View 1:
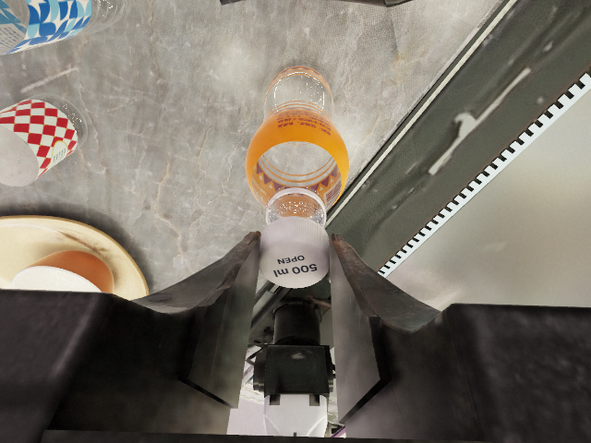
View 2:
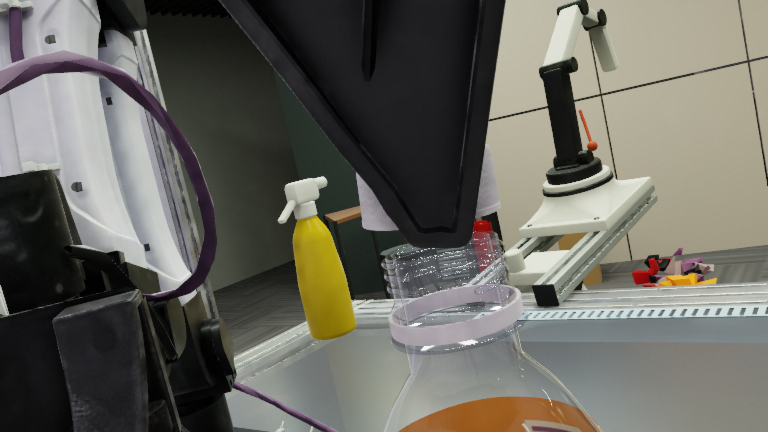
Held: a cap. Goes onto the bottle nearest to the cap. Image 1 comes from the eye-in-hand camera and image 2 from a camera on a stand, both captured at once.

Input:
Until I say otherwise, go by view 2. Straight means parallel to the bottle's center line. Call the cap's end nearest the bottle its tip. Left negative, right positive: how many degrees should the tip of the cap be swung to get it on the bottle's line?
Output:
4°
